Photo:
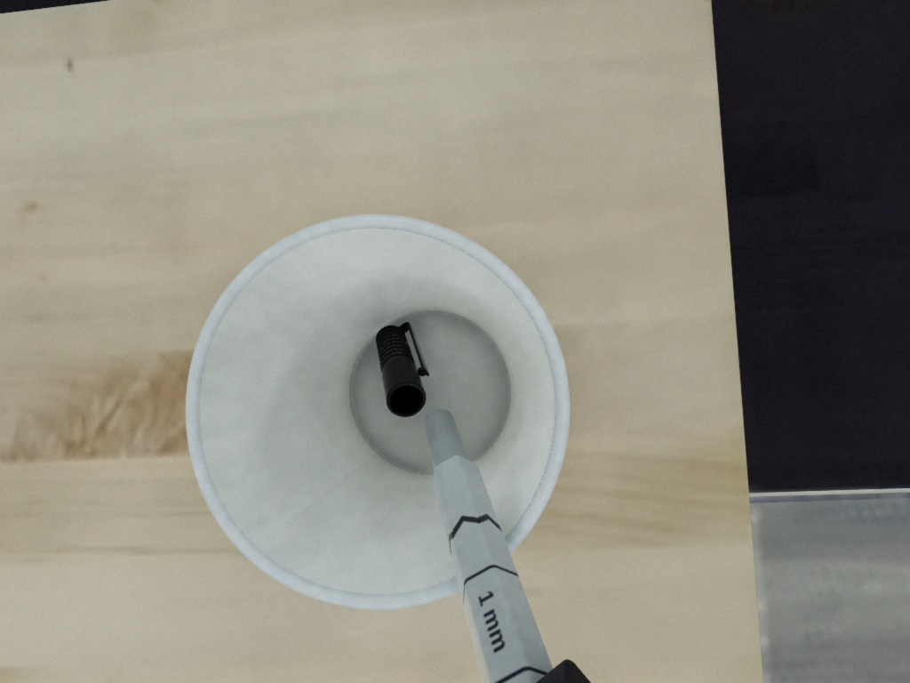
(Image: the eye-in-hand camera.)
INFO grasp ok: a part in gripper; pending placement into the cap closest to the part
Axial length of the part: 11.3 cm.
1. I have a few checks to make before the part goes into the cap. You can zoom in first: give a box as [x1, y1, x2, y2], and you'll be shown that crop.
[330, 310, 500, 480]
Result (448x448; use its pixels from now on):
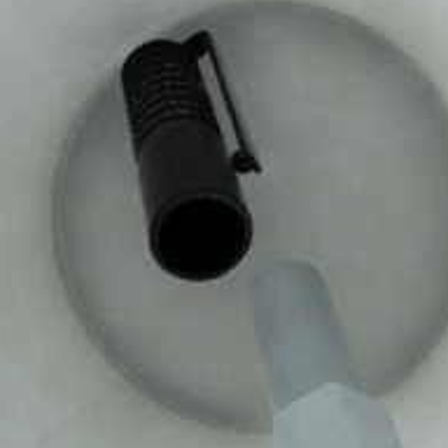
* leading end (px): [287, 297]
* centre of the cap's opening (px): [202, 237]
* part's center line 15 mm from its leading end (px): [310, 371]
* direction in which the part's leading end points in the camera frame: [-0.17, -0.35, 0.92]
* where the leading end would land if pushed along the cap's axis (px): [256, 202]
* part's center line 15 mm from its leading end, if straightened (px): [314, 380]
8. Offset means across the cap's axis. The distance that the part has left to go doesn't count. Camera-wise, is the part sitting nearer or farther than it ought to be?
nearer
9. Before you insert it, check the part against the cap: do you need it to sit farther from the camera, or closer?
Farther
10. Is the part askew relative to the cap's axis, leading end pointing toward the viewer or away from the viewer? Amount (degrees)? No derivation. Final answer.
4° away
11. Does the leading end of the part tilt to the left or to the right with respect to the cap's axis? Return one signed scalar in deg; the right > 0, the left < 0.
1
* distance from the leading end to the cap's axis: 7.5 mm
